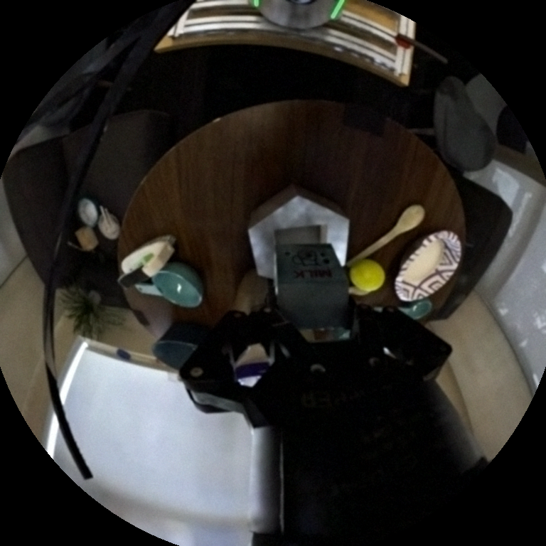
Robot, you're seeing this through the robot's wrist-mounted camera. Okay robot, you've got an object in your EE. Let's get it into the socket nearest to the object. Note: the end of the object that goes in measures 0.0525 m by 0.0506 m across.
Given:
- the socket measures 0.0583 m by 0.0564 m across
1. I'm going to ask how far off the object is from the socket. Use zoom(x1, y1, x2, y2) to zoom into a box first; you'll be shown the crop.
zoom(210, 200, 370, 360)
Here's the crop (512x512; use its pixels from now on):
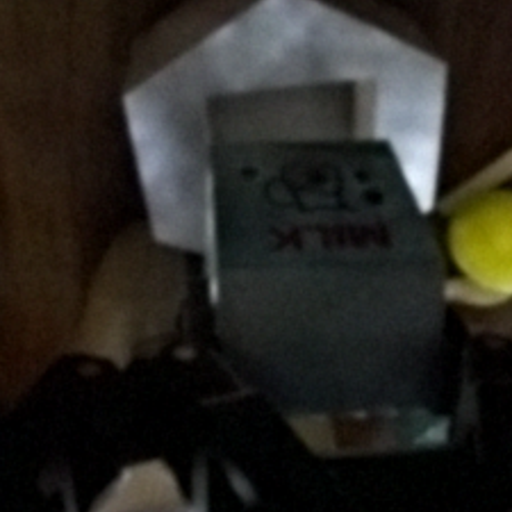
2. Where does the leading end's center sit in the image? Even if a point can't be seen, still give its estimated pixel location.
[292, 207]
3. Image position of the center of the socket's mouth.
[293, 157]
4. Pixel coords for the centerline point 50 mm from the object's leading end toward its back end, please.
[318, 332]
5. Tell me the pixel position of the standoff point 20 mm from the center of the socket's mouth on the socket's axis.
[302, 192]
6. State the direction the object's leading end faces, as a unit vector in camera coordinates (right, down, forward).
[-0.03, -0.65, 0.76]
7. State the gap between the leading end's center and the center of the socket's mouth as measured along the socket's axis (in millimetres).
32 mm
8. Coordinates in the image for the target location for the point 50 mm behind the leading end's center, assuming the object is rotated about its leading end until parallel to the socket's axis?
[319, 334]
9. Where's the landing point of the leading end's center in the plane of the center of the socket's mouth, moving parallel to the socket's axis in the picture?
[279, 149]
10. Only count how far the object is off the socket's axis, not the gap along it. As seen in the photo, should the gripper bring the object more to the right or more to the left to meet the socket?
It should bring it more to the right.
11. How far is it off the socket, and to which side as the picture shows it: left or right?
4 mm to the left
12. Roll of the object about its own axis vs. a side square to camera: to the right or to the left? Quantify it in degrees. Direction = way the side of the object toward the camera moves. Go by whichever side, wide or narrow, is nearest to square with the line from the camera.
right, 15°
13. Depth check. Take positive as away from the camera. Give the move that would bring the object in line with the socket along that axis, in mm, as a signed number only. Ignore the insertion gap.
+5
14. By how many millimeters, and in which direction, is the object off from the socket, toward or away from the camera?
5 mm toward the camera
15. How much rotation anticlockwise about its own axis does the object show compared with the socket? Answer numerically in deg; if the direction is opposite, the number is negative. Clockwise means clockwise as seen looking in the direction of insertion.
-7
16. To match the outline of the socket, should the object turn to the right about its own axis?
no
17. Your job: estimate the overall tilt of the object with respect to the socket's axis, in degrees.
1°
